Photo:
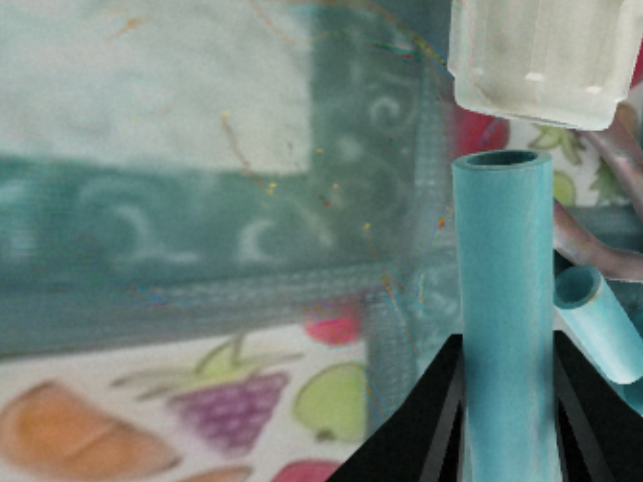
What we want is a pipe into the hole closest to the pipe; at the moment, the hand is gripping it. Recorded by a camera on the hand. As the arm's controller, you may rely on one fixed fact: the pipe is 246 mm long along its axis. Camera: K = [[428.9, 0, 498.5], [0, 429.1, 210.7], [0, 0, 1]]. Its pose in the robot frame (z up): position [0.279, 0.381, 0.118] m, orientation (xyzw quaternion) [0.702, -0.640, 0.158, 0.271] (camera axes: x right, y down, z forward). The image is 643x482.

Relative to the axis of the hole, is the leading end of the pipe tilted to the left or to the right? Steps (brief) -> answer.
Leading end at (502, 155)
50 mm back along its center line: (508, 363)
If it were straight, that would be at (466, 374)
The difference has a component of 39.9 px to the right
At about 4.3 px/mm, that's 39.9 / 4.3 = 9.3 mm
Its back end leans asin(9.3 / 50) = 11° that way, so its leading end points to the left
Final answer: Left
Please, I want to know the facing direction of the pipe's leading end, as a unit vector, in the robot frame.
[0.98, 0.22, 0.03]
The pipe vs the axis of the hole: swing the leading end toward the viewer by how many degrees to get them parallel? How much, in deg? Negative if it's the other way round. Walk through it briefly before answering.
If it were straight, the pipe would be seen about 92° from end-on
It's seen about 99° from end-on
Its back end leans 99 - 92 = 7° away from the viewer, so its leading end points toward the viewer
Final answer: -7
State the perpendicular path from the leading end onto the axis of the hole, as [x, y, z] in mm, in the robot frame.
[0.2, -9.3, -4.2]
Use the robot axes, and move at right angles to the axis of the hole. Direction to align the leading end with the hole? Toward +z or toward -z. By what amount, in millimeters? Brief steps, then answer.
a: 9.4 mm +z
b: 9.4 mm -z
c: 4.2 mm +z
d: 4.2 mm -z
Move to the right ≈ 4.9 mm, along [-0.03, -0.80, 0.60]
Move away from the viewer ≈ 8.9 mm, along [0.04, -0.60, -0.80]
z: 4.9 × 0.6 + 8.9 × -0.8 = -4.2 mm
Final answer: d
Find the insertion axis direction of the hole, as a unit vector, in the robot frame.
[1.00, 0.00, 0.05]
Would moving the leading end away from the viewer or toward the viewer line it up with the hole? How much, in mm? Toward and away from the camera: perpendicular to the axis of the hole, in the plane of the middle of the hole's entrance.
Unclear from this view: probably between 16.0 mm toward and 13.0 mm away. I'd look again from closer, or from another side.
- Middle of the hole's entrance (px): (531, 119)
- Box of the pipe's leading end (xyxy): [451, 148, 553, 163]
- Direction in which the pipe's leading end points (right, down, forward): [-0.03, -0.96, -0.28]
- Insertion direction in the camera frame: [0.16, -0.97, -0.17]
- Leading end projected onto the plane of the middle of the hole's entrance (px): (509, 112)
